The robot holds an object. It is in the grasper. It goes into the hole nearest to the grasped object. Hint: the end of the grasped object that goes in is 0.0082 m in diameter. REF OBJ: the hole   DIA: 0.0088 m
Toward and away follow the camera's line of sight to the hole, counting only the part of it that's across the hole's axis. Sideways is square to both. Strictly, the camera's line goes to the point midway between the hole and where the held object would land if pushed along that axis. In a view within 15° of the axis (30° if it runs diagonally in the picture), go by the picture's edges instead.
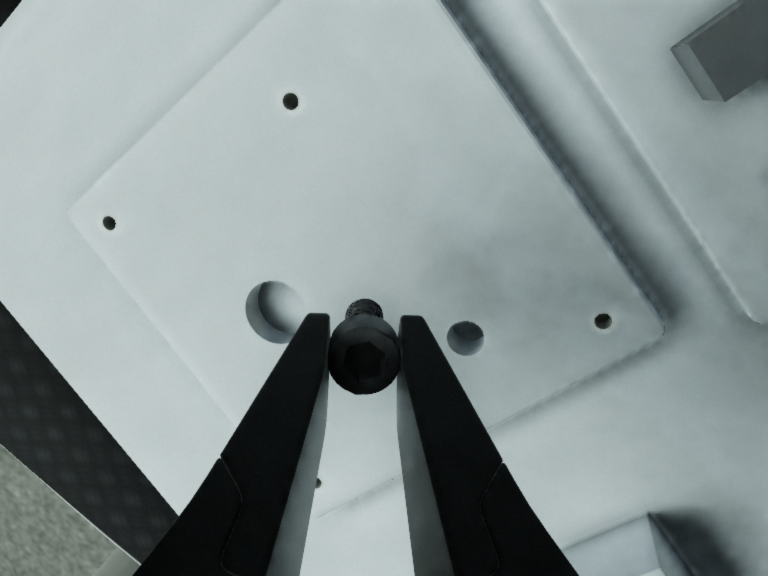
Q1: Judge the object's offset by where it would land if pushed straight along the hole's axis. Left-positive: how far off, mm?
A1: 23.1 mm
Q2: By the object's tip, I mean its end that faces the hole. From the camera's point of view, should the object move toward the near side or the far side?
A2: Toward the far side.
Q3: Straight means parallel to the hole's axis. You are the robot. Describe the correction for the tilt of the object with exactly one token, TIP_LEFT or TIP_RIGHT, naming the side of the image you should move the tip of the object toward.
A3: TIP_RIGHT
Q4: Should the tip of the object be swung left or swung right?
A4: It should be swung right.
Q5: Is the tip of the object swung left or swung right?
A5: It's swung left.
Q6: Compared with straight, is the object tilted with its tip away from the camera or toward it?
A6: It's tilted with its tip away from the camera.
